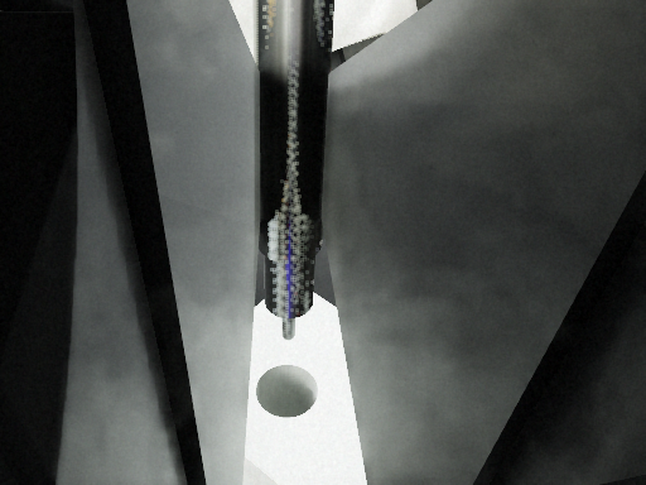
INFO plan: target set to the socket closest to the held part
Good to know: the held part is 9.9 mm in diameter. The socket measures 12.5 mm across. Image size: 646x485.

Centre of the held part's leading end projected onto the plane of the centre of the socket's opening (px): [286, 413]
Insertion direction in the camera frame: [-0.05, 0.70, 0.71]
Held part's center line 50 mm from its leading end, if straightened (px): [295, 89]
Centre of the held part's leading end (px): [288, 338]
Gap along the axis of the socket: 24.2 mm
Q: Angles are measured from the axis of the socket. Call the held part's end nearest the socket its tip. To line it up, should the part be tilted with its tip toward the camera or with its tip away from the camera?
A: Tilt it 3.7° with its tip away from the camera.
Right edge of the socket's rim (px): [318, 391]
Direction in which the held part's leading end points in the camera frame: [-0.05, 0.75, 0.66]
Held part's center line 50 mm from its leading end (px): [293, 75]
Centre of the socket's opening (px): [287, 390]
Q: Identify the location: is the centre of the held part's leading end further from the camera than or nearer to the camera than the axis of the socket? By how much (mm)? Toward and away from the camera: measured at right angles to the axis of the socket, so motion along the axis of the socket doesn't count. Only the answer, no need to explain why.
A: Nearer, 5.3 mm
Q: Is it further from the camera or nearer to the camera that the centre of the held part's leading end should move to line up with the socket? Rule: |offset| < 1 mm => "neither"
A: Further
